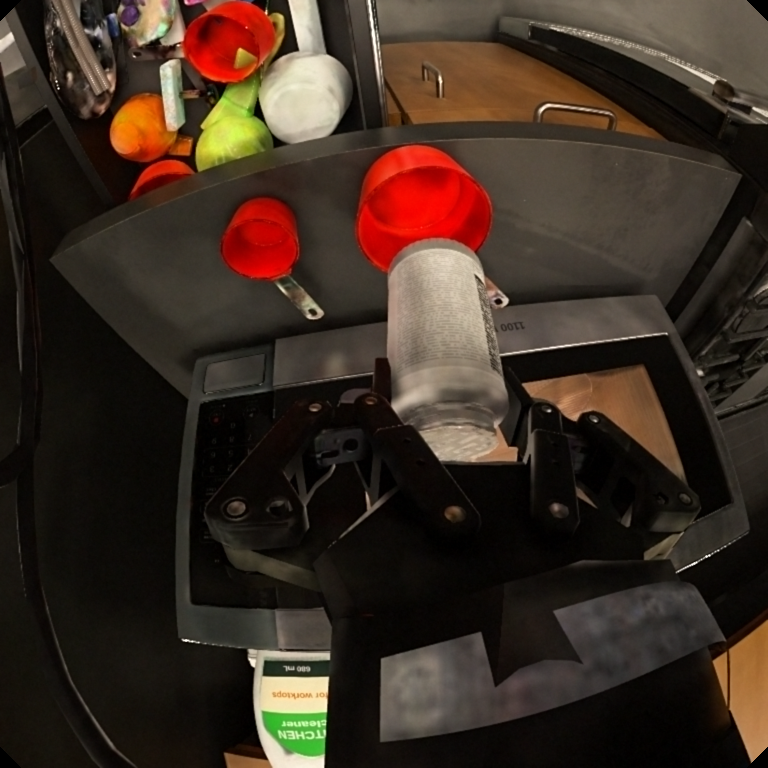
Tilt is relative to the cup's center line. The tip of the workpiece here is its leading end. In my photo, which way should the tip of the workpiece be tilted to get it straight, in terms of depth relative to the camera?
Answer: Toward the camera
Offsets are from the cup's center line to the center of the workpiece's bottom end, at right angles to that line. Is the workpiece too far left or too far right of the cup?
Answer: left
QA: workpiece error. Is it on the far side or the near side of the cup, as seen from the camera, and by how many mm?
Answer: Near side, 5.6 mm
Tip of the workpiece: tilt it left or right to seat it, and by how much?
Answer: Left by 7°
